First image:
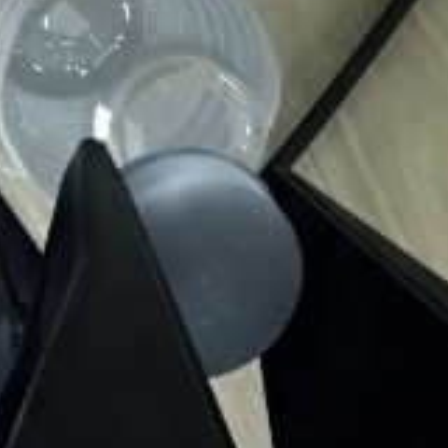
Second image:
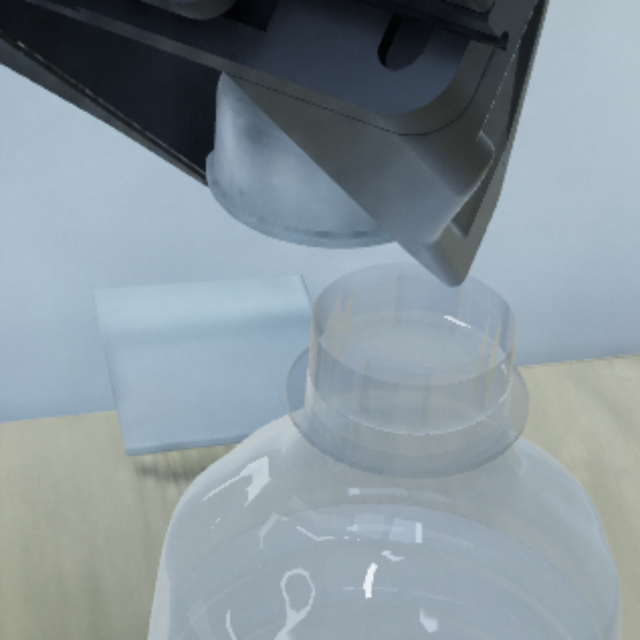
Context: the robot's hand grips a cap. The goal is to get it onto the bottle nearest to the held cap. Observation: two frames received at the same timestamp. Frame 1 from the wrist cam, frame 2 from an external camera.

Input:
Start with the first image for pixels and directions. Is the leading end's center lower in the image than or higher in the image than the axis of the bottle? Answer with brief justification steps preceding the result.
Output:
Leading end at (178, 244), bottle at (196, 143)
Gap along the axis ≈ 23.1 mm
Pushed straight on, it lands at (142, 190)
Its miss has a component of 44.5 px toward the bottom of the picture
Scale that way ≈ 5.85 px/mm
Offset = 44.5 / 5.85 = 7.6 mm
Final answer: Lower
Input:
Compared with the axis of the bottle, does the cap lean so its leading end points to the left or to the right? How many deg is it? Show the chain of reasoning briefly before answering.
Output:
Leading end at (178, 244)
10 mm back along its center line: (199, 278)
If it were straight, that would be at (199, 276)
The difference has a component of 0.1 px to the right
At about 7.77 px/mm, that's 0.1 / 7.77 = 0.0 mm
Its back end leans asin(0.0 / 10) = 0° that way
Final answer: 0°
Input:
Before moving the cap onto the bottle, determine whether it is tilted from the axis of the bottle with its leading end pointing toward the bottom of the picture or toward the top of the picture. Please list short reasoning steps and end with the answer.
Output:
Leading end at (178, 244)
10 mm back along its center line: (199, 278)
If it were straight, that would be at (199, 276)
The difference has a component of 2.5 px toward the bottom of the picture
At about 7.56 px/mm, that's 2.5 / 7.56 = 0.3 mm
Its back end leans asin(0.3 / 10) = 2° that way, so its leading end points toward the top of the picture
Final answer: Up
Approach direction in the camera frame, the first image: [-0.18, -0.16, 0.97]
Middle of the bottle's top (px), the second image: (415, 319)
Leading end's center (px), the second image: (334, 174)
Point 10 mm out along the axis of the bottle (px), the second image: (421, 251)
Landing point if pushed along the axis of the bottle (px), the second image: (324, 337)
